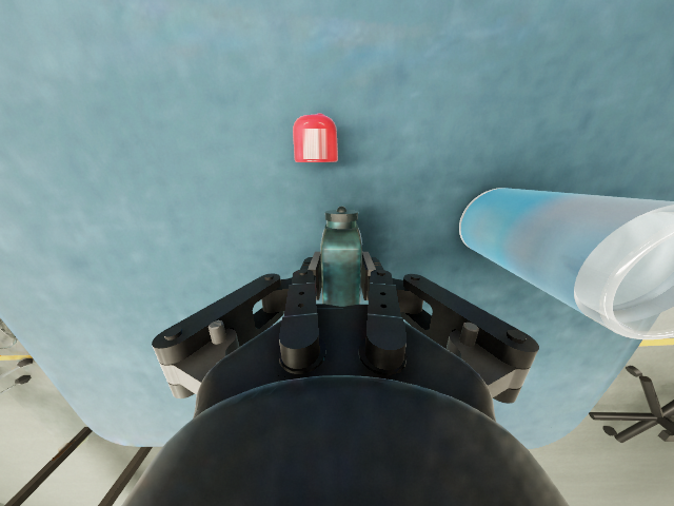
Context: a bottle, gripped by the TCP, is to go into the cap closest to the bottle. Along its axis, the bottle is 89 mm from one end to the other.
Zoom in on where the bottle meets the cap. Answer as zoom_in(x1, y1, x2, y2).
zoom_in(230, 140, 460, 370)
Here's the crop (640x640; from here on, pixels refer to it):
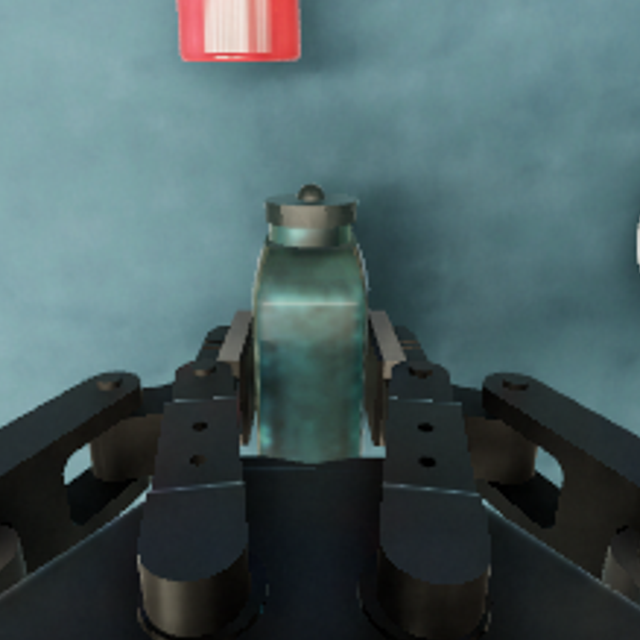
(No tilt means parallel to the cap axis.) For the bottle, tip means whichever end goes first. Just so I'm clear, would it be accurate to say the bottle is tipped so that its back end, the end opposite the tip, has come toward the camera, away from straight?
Yes
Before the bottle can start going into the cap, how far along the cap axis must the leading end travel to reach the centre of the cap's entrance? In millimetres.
28 mm
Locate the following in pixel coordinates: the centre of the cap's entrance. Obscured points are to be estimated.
[241, 60]
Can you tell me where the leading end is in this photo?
[311, 183]
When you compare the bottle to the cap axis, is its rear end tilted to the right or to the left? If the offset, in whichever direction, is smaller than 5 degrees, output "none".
none
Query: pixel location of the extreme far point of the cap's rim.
[244, 60]
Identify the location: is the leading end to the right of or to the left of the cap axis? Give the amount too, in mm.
16 mm right
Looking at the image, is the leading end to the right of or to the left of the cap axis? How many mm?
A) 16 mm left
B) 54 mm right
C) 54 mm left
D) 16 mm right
D
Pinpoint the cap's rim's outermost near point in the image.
[238, 61]
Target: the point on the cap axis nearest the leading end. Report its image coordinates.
[247, 177]
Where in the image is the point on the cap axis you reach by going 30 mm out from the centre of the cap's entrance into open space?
[248, 186]
